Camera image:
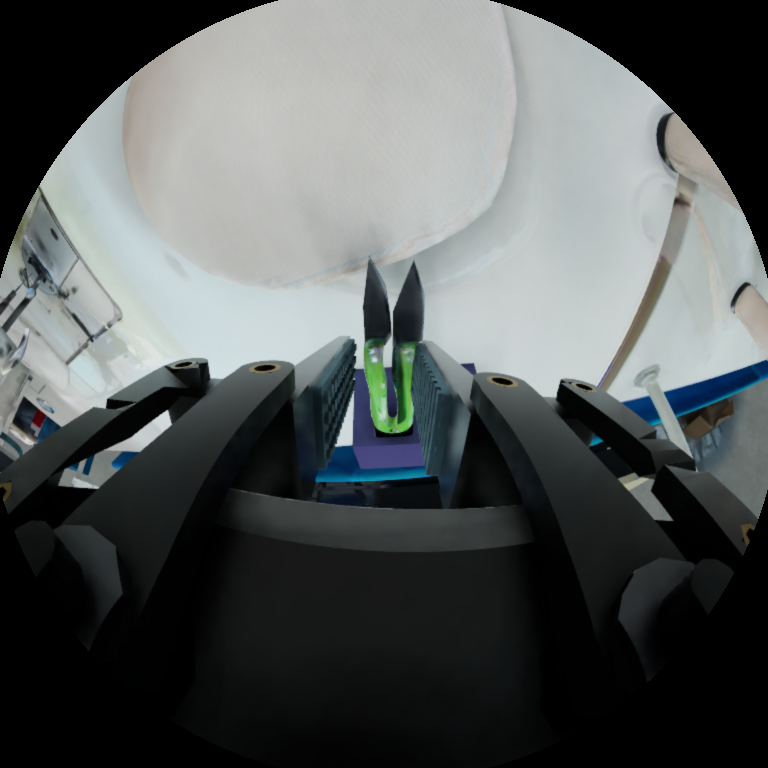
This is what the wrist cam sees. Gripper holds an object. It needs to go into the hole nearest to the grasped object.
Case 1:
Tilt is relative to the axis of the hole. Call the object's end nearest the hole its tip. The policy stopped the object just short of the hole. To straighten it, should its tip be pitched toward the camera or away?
Its tip should be pitched away from the camera.
